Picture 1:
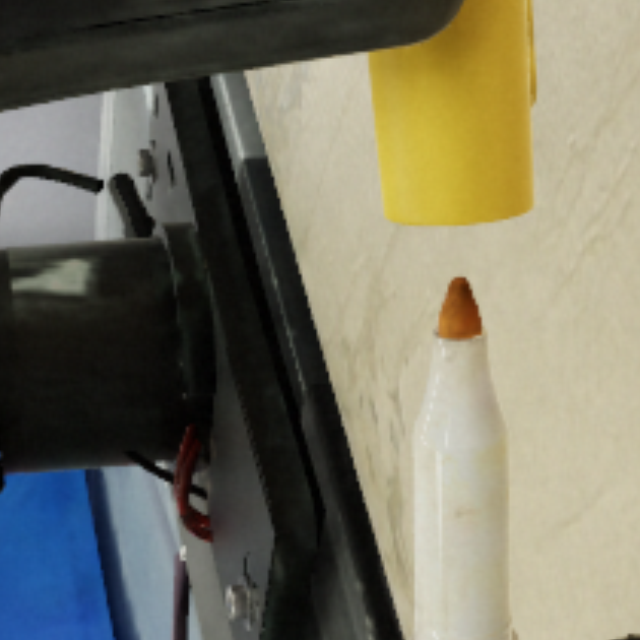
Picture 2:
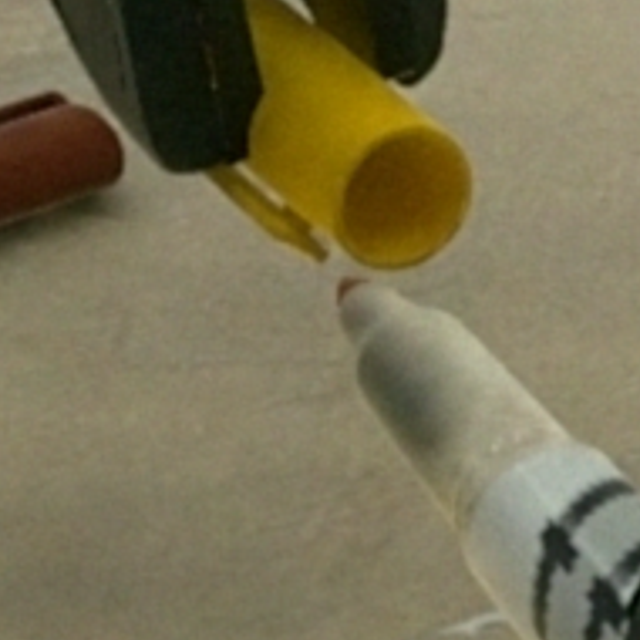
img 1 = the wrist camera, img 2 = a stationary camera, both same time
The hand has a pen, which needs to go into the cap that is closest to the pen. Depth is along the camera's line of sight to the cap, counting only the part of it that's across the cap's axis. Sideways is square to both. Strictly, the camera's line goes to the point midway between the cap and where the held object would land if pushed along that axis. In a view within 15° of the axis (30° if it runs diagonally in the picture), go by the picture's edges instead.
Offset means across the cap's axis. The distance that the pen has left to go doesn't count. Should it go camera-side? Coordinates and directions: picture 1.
Yes.
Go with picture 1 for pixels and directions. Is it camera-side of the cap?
No.
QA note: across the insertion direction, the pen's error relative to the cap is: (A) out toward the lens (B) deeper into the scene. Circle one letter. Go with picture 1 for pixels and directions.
B
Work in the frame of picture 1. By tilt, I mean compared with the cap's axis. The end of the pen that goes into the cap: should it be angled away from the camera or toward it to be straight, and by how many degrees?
Away from the camera, 5°
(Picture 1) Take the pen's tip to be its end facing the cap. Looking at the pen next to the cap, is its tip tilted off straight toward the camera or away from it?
Its tip is tilted off toward the camera.
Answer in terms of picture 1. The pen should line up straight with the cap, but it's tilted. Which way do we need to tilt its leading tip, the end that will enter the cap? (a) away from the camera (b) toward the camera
a
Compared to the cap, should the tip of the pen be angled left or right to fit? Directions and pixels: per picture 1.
Left.
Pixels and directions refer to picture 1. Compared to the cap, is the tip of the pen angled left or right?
Right.
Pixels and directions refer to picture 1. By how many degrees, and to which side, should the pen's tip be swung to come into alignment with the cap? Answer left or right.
3 degrees, left
